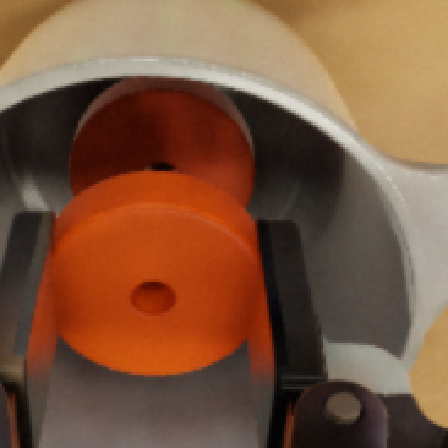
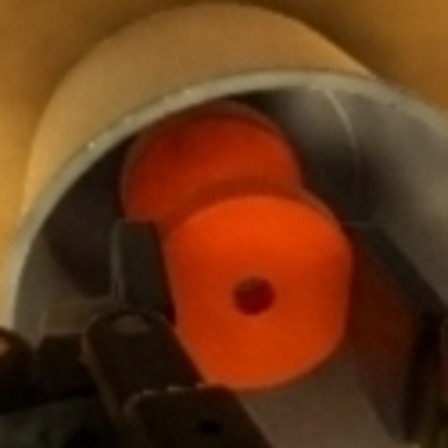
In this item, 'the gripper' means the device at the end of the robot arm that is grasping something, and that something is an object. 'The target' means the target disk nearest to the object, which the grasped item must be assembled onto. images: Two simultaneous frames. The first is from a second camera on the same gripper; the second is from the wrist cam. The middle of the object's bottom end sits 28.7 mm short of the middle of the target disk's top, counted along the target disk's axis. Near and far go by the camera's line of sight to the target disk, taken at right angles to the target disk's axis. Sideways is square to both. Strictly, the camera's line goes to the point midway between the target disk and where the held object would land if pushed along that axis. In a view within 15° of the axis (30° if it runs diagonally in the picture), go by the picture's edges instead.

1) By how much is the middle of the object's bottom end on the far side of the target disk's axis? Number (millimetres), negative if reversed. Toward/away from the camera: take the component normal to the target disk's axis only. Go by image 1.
0

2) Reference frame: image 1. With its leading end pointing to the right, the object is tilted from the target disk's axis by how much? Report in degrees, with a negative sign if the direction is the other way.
-2.3

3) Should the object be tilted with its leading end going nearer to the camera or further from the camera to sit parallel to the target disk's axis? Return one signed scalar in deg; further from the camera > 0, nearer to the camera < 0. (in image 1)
+5.1

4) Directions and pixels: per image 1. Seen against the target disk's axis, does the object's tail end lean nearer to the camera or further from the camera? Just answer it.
further
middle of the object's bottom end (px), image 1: (154, 259)
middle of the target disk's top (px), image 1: (161, 177)
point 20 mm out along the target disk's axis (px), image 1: (156, 231)
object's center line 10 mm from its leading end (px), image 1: (153, 298)
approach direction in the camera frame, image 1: [0.02, -0.52, 0.86]
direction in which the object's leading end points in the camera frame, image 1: [-0.01, -0.59, 0.81]
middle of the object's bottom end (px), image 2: (242, 270)
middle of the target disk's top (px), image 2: (214, 200)
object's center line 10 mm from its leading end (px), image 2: (252, 296)
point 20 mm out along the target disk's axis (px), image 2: (233, 247)
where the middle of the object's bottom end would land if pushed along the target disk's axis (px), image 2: (213, 199)
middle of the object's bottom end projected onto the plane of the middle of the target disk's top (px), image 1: (162, 178)
